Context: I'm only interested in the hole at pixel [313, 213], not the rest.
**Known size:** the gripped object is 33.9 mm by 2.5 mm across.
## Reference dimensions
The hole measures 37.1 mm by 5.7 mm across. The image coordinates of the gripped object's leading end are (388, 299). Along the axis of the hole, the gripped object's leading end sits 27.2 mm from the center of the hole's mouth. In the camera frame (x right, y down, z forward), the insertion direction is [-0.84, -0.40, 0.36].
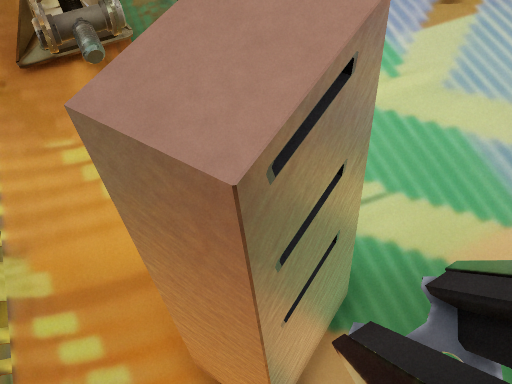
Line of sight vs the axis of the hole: 75.2 deg
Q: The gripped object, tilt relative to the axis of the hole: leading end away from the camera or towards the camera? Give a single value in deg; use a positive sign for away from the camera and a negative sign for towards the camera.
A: 0.5
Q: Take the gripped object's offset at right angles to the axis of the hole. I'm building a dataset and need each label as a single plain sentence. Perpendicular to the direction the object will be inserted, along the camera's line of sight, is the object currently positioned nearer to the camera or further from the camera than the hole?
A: It is positioned further from the camera.
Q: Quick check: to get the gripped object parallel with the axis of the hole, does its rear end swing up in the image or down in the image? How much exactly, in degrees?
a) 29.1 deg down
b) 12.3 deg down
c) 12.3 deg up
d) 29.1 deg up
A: d
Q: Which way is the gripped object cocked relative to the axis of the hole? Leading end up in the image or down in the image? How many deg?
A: Up, 29.1 deg
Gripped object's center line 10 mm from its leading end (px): (410, 330)
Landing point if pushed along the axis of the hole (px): (304, 256)
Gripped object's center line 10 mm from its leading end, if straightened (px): (422, 316)
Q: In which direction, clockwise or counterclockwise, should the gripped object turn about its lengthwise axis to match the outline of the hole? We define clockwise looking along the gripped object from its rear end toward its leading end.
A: Clockwise
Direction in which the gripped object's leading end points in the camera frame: [-0.52, -0.78, 0.34]
